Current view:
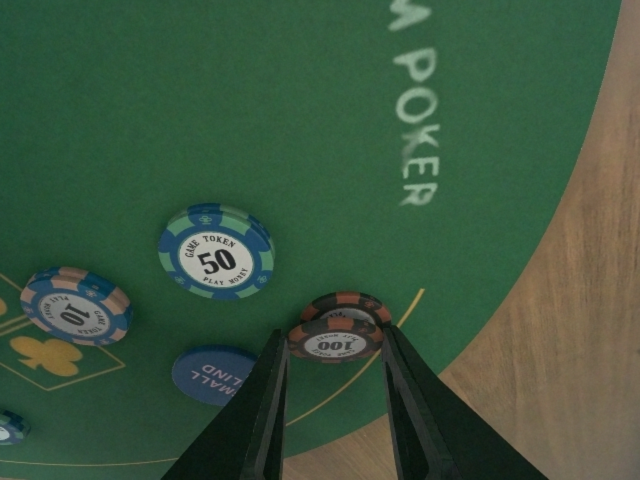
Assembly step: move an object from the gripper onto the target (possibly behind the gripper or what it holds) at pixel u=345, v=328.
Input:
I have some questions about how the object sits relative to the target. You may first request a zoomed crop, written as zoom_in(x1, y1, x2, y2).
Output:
zoom_in(280, 200, 510, 430)
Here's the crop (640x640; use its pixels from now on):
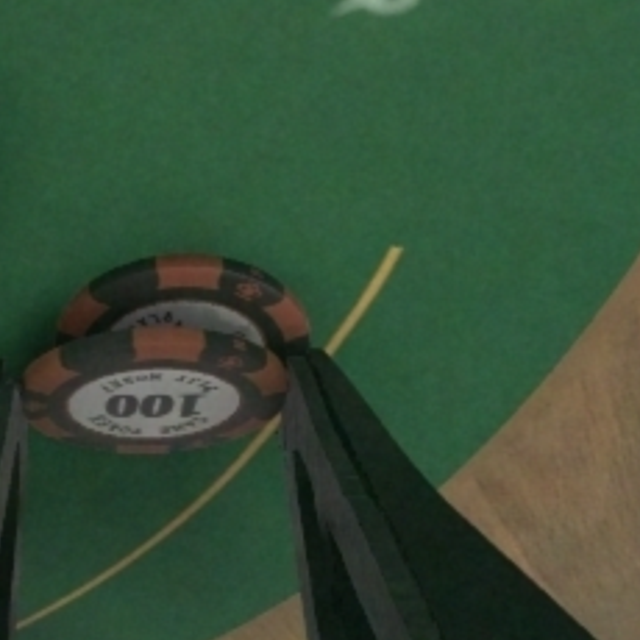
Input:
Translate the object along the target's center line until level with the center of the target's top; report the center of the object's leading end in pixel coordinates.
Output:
[151, 357]
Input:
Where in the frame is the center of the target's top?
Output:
[182, 358]
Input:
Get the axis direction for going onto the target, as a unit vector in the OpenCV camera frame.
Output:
[0.00, -0.60, 0.80]
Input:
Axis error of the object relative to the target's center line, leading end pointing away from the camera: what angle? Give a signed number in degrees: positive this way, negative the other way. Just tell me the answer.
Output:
-14
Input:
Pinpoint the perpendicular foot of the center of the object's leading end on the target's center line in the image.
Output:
[184, 385]
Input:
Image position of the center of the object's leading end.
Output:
[152, 385]
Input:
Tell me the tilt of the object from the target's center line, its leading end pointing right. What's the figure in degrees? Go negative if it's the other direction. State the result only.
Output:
0
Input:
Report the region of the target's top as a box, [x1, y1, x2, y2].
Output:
[53, 266, 311, 435]
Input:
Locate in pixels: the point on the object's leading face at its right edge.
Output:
[286, 378]
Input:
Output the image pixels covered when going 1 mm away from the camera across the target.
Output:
4.2
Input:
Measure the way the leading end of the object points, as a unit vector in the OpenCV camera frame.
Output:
[-0.02, -0.77, 0.64]
